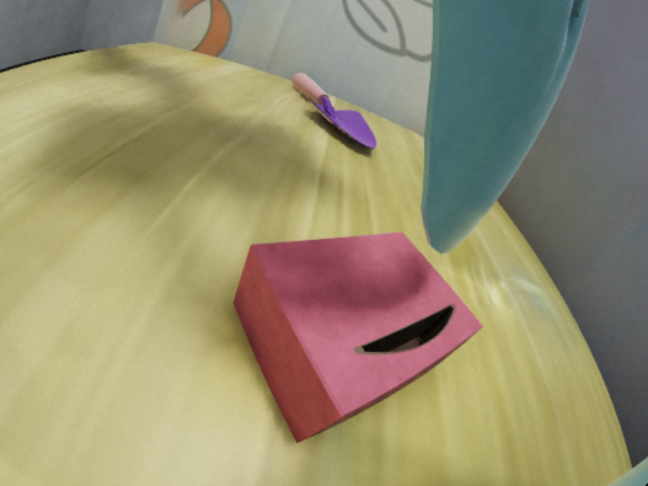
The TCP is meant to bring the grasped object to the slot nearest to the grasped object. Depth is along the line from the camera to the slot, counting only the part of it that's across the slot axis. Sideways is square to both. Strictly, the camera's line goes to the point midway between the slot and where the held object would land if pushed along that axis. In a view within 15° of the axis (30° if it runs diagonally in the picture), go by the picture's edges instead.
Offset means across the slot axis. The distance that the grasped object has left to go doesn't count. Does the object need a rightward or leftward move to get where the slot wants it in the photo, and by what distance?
Rightward, 9.7 mm

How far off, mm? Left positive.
9.7 mm
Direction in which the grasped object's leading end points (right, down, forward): [-0.27, 0.81, 0.52]
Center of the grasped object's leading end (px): [444, 251]
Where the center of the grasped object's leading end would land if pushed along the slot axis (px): [402, 302]
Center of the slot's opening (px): [421, 332]
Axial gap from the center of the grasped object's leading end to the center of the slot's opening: 20.1 mm

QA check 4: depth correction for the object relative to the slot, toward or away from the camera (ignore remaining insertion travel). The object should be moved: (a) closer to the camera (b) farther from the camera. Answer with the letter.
a

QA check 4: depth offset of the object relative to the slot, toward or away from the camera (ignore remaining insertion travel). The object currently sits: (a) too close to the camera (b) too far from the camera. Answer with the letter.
b
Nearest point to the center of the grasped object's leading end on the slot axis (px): [469, 282]
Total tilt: 5 degrees
